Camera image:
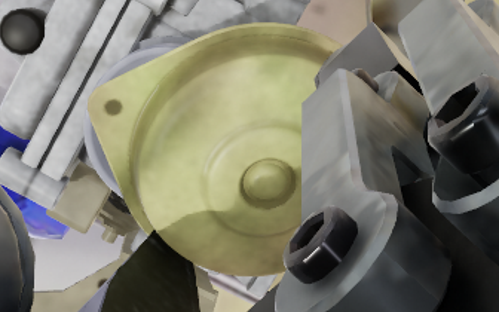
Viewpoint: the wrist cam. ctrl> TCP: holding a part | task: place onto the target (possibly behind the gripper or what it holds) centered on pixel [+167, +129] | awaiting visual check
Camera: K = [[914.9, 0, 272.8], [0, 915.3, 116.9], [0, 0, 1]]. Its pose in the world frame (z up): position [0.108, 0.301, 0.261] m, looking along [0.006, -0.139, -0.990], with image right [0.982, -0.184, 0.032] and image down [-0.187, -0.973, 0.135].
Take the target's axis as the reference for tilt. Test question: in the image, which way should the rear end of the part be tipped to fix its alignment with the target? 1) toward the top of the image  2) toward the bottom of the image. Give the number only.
1
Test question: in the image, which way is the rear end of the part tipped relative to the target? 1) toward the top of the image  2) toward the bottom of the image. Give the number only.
2
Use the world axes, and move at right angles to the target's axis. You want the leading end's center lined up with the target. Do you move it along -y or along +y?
+y
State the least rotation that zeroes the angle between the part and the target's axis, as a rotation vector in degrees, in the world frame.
[-18, -6, 0]
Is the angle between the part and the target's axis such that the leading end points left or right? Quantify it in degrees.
left, 9 degrees
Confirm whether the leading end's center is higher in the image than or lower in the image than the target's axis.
lower
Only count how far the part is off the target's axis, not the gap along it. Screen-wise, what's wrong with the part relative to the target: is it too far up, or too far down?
It's too far down on the screen.
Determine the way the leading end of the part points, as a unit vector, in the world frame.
[-0.10, 0.31, -0.95]
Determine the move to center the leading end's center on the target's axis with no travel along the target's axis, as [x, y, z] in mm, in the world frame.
[-17.1, 5.9, 0.0]
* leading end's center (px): (257, 154)
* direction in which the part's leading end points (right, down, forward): [-0.18, -0.41, 0.89]
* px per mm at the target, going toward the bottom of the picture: 4.9
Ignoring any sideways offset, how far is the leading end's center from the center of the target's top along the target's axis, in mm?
Can't tell exactly from nearly end-on: about 8 to 27 mm. A look from the side would settle it.
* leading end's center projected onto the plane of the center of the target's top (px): (256, 142)
